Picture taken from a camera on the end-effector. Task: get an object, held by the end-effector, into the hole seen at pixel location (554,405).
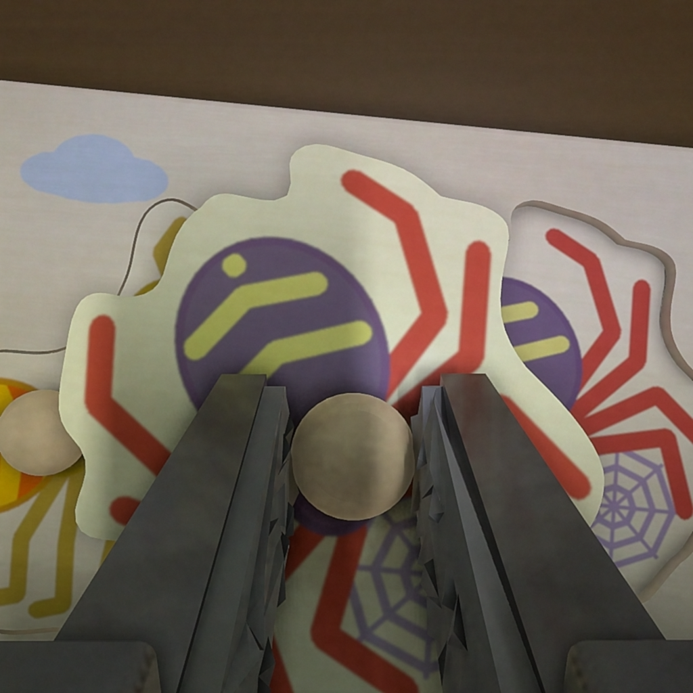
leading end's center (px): (336, 422)
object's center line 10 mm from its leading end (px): (336, 418)
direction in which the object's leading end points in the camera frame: [-0.01, 0.16, 0.99]
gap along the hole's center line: 29.4 mm
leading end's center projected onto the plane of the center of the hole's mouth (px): (337, 419)
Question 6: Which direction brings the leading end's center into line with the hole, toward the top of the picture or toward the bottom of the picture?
up
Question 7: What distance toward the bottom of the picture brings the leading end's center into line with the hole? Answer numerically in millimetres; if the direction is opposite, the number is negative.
-2.3
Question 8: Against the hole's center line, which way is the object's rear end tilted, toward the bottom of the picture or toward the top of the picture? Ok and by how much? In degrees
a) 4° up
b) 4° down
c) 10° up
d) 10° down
a
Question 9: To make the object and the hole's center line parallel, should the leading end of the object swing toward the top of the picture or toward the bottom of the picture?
up
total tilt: 4°
